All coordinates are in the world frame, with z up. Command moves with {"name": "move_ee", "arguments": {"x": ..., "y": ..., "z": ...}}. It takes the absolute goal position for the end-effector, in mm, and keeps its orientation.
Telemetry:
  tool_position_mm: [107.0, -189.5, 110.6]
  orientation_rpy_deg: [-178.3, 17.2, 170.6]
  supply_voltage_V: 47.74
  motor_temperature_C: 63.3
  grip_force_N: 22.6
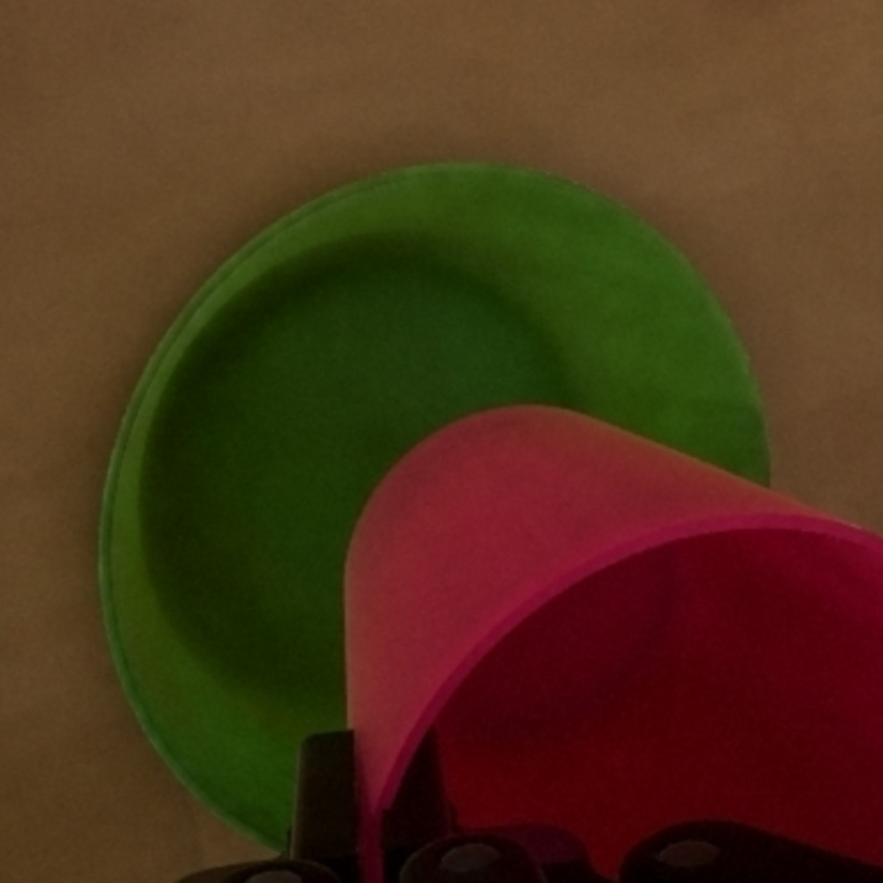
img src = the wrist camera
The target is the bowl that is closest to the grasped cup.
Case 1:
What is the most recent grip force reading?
22.6 N

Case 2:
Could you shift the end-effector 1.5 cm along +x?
{"name": "move_ee", "arguments": {"x": 122.0, "y": -189.5, "z": 110.6}}

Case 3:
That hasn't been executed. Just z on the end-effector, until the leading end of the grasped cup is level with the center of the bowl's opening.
{"name": "move_ee", "arguments": {"x": 107.0, "y": -189.5, "z": 102.0}}
